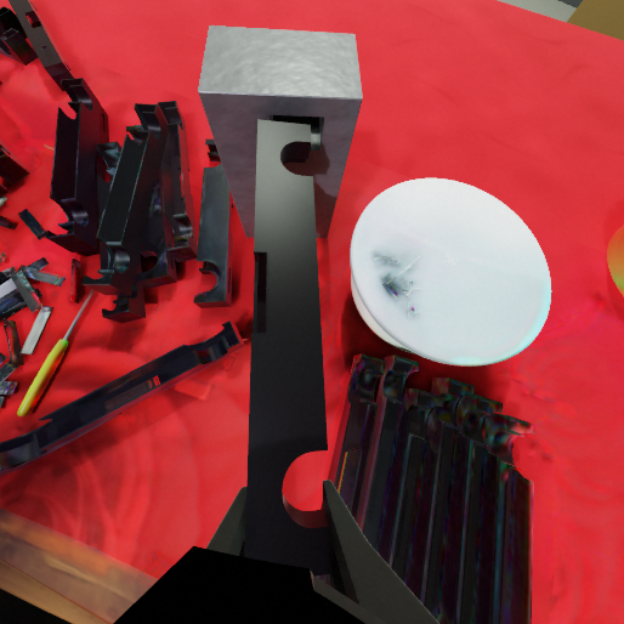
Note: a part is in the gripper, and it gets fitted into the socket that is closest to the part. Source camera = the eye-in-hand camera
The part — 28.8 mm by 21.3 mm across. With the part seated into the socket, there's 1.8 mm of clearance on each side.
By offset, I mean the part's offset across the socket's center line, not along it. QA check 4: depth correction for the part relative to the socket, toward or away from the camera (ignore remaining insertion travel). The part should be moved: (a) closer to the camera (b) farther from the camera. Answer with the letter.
b
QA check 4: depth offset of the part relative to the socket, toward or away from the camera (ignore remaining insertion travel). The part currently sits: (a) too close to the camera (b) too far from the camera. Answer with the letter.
a
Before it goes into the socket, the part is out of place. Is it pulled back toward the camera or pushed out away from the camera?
Pulled back
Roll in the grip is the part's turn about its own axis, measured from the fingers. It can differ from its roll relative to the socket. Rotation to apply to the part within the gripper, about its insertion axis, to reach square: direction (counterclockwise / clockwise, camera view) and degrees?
counterclockwise, 5°
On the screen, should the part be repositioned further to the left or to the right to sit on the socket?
It should be repositioned further to the right.
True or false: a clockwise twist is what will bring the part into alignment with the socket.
False
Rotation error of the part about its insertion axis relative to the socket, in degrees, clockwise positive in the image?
+5
